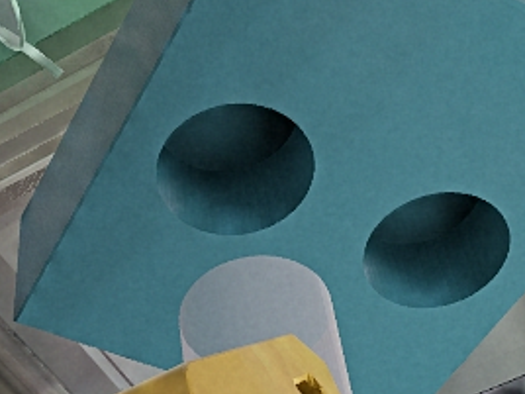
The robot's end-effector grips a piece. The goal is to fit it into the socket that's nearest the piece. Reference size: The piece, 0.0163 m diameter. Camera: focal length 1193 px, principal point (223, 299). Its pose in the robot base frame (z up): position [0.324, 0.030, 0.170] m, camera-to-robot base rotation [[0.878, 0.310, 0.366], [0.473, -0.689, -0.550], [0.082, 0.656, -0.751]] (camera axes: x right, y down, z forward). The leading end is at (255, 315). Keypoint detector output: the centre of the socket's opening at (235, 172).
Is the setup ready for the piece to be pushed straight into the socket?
No. Move the piece 4 mm further from the camera. Then push it straight in.

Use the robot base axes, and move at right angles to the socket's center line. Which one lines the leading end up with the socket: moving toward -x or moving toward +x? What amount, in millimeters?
3 mm +x

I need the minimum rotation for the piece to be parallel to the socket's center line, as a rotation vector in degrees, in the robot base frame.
[0, 0, 0]

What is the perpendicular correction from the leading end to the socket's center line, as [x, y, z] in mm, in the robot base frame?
[2.8, -3.4, 0.0]

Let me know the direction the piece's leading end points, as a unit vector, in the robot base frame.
[-0.01, 0.00, -1.00]
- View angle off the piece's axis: 42 deg
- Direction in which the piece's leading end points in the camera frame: [-0.09, -0.65, 0.75]
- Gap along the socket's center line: 33 mm
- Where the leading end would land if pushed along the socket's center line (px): (229, 144)
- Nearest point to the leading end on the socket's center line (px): (262, 344)
